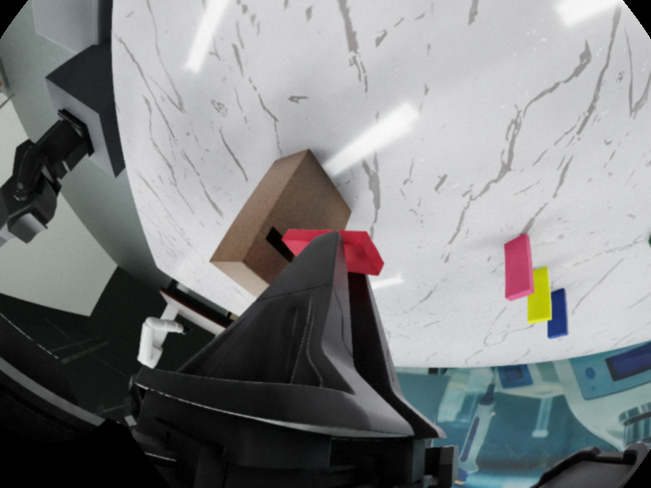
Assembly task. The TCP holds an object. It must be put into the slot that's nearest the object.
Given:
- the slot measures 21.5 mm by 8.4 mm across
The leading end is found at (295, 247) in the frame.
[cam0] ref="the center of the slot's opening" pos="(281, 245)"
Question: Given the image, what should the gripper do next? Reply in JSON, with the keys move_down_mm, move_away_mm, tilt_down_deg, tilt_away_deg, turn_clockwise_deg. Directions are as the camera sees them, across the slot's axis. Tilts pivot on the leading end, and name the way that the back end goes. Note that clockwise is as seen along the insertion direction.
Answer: {"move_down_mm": -1.5, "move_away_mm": 1.7, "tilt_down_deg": -5, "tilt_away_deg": 5, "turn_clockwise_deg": -4}

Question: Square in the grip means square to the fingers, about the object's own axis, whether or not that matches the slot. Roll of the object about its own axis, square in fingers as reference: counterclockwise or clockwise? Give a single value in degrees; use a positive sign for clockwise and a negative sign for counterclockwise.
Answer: 1.8
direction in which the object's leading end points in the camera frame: [-0.75, -0.05, 0.66]
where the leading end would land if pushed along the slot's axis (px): (279, 248)
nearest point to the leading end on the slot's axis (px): (297, 244)
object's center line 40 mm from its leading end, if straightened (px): (370, 244)
